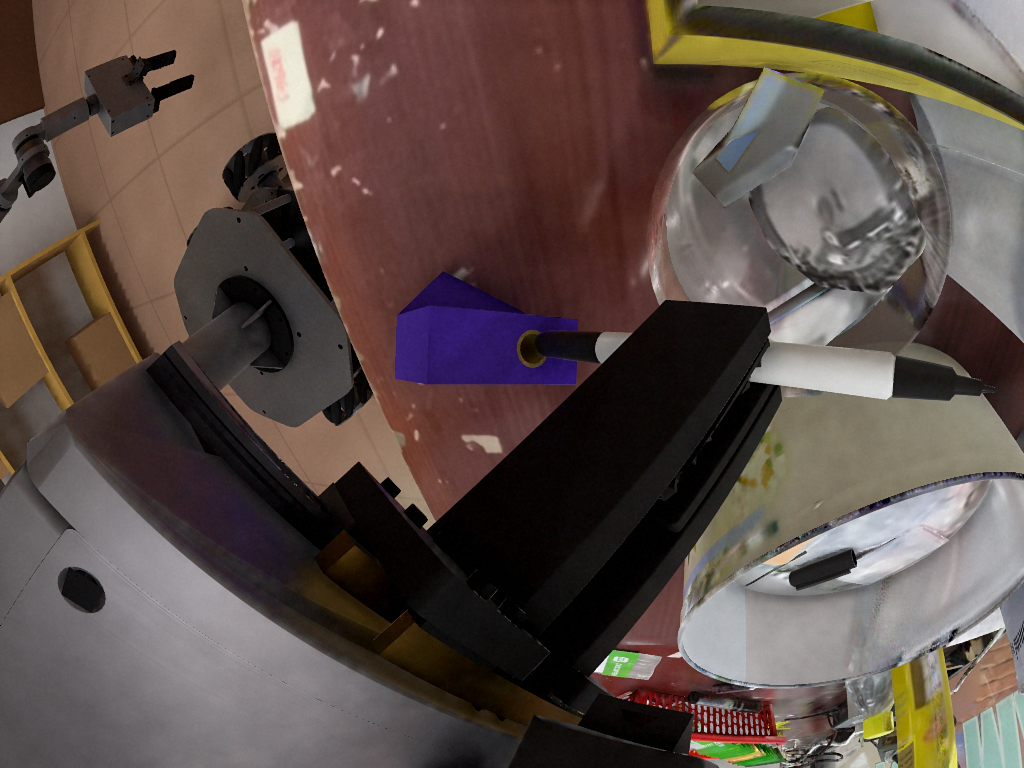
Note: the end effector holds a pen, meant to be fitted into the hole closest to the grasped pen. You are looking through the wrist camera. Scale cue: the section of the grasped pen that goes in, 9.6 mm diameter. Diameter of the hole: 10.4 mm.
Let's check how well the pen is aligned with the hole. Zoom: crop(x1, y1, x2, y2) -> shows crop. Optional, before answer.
crop(500, 280, 630, 410)
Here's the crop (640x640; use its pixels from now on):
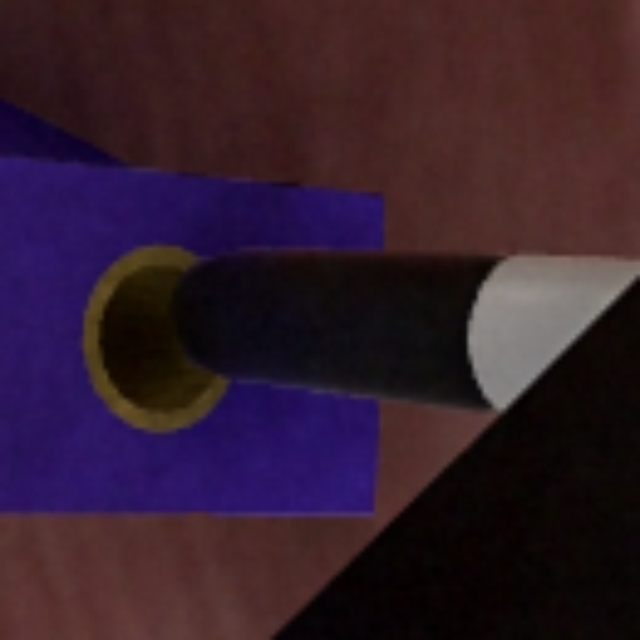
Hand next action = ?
Swing the pen's rear end 4 deg toward the top of the picture and 7 deg toward the viewer, pivoting on its leading end. Shift the pen 1.7 mm toward the bottom of the picture and 2.9 mm toward the viewer. Then push it straight in.
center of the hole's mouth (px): (162, 338)
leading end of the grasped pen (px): (201, 312)
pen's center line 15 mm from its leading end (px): (355, 322)
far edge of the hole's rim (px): (223, 336)
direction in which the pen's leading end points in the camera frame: [-0.62, -0.11, 0.78]
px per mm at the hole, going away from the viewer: 11.9
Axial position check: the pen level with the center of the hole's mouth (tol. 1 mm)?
yes
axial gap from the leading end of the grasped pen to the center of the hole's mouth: 0.7 mm
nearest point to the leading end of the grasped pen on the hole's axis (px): (168, 338)
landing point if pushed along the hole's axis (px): (195, 312)
